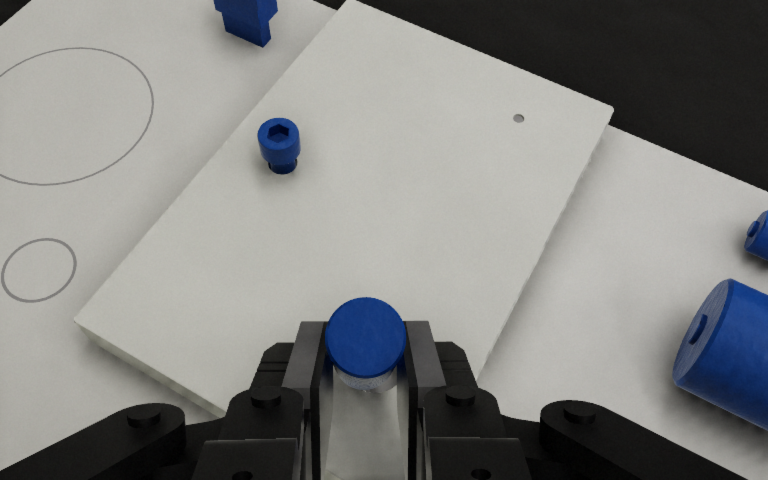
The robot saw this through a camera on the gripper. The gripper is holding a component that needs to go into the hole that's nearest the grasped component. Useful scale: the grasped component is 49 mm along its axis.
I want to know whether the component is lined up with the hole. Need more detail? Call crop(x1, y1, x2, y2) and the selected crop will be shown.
crop(170, 130, 490, 450)
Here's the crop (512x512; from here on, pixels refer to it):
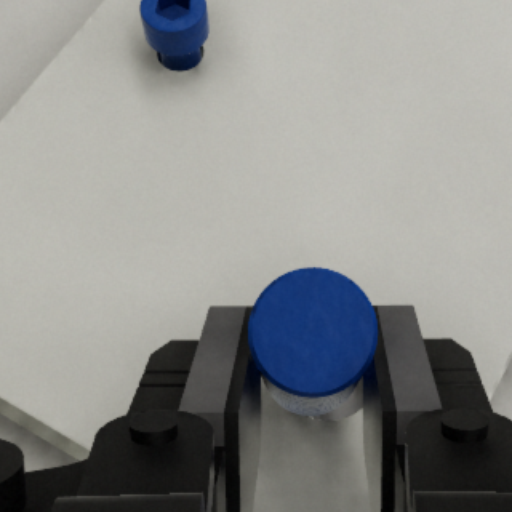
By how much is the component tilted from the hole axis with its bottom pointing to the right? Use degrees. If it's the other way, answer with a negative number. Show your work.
Bottom at (310, 366)
30 mm back along its center line: (312, 347)
If it were straight, that would be at (310, 289)
The difference has a component of 2.4 px to the right
At about 7.21 px/mm, that's 2.4 / 7.21 = 0.3 mm
Its tail end leans asin(0.3 / 30) = 1° that way, so its bottom points to the left
Final answer: -1
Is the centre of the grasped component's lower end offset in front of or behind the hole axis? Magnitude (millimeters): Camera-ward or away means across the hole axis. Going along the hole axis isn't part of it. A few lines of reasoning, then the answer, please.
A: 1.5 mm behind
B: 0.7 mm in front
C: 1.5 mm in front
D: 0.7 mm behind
Bottom at (310, 366), hole at (327, 370)
Gap along the axis ≈ 6.0 mm
Pushed straight in, it lands at (310, 379)
Its miss has a component of 8.7 px toward the viewer
Scale that way ≈ 5.68 px/mm
Offset = 8.7 / 5.68 = 1.5 mm
Final answer: C
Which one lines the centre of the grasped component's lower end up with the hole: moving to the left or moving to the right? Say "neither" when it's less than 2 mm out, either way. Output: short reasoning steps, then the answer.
Bottom at (310, 366), hole at (327, 370)
Gap along the axis ≈ 6.0 mm
Pushed straight in, it lands at (310, 379)
Its miss has a component of 16.9 px to the left
Scale that way ≈ 5.97 px/mm
Offset = 16.9 / 5.97 = 2.8 mm
Final answer: right
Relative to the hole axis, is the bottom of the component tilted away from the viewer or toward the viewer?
away
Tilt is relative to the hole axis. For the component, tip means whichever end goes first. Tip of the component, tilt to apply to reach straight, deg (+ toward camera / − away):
16°
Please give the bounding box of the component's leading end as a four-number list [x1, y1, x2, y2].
[262, 317, 359, 415]
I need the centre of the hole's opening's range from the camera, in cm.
19.6 cm
